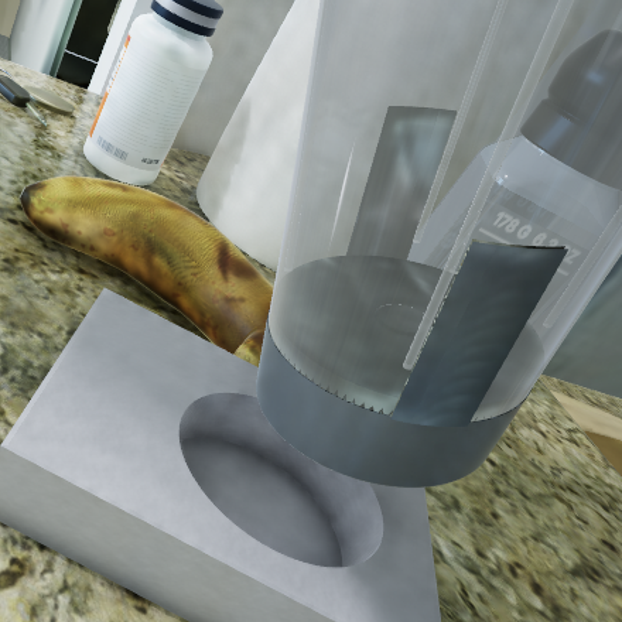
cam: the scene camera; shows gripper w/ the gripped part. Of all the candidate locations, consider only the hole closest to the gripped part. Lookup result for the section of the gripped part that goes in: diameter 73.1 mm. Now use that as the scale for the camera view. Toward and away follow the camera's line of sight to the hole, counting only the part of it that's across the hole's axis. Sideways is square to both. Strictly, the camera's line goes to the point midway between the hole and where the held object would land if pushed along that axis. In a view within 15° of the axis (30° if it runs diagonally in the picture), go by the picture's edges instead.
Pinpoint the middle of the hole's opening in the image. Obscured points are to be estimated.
(282, 471)
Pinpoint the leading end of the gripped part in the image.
(369, 406)
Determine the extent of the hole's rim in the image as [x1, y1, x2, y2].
[178, 392, 383, 567]
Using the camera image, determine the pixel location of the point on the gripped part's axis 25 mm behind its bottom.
(395, 341)
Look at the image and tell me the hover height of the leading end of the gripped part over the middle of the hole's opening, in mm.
35.0
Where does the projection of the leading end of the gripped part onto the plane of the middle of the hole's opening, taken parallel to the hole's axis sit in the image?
(308, 479)
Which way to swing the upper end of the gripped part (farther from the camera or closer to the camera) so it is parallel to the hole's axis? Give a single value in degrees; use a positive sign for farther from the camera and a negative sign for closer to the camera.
12
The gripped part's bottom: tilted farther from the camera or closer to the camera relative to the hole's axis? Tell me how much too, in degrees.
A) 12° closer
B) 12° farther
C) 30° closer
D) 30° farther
B
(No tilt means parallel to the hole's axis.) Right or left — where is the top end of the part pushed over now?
It is pushed over to the left.
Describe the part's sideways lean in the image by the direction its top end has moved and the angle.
Left, 15°
